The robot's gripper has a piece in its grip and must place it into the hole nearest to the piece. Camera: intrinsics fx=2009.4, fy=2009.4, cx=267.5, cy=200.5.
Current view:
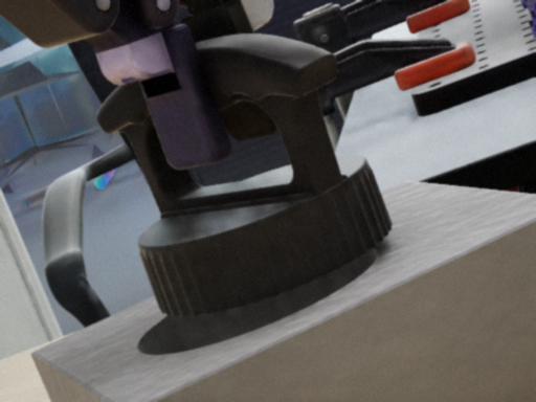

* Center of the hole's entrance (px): [256, 298]
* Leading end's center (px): [275, 266]
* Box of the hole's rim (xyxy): [137, 246, 377, 354]
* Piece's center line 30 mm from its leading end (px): [238, 167]
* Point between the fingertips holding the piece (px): [232, 146]
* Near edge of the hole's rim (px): [266, 325]
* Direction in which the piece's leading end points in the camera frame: [0.34, 0.92, 0.18]
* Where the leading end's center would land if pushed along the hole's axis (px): [282, 282]
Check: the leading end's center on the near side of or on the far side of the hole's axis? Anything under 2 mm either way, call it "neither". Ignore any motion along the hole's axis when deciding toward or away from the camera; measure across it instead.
Far side
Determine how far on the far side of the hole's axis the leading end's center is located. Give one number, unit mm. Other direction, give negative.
6.8
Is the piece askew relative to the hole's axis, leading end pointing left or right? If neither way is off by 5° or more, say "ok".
ok
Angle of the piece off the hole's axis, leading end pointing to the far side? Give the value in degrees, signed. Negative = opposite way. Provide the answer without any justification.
1
